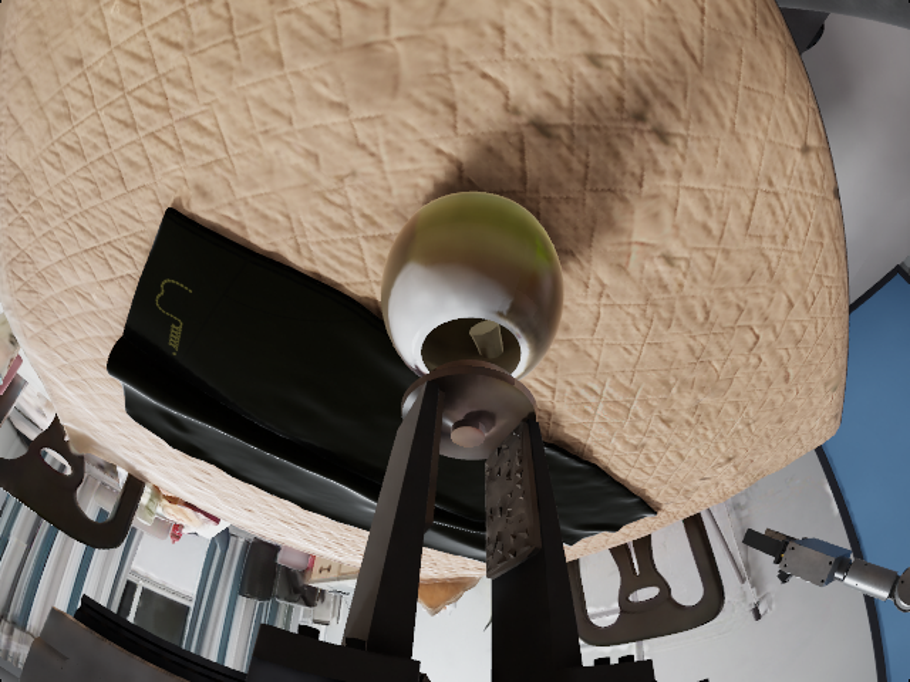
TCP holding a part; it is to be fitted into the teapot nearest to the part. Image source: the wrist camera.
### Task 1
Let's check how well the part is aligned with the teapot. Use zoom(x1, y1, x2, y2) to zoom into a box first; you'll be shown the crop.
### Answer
zoom(390, 250, 590, 450)
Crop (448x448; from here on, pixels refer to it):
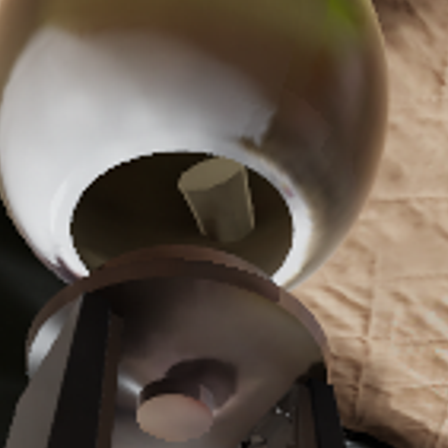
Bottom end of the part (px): (180, 329)
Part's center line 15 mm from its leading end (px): (175, 405)
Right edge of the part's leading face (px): (293, 333)
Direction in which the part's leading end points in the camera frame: [0.07, -0.62, 0.78]
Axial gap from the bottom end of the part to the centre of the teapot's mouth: 22.8 mm
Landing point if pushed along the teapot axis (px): (183, 226)
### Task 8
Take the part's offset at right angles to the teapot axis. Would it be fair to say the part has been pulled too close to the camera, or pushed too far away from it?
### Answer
pulled
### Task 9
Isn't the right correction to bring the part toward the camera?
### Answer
No
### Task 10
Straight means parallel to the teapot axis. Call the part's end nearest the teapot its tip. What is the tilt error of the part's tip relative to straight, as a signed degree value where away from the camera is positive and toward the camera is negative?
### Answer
+5°
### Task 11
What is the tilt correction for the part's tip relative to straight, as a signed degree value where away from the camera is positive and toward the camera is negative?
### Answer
-5°
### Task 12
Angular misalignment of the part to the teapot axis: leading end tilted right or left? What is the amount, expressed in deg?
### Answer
Right, 1°
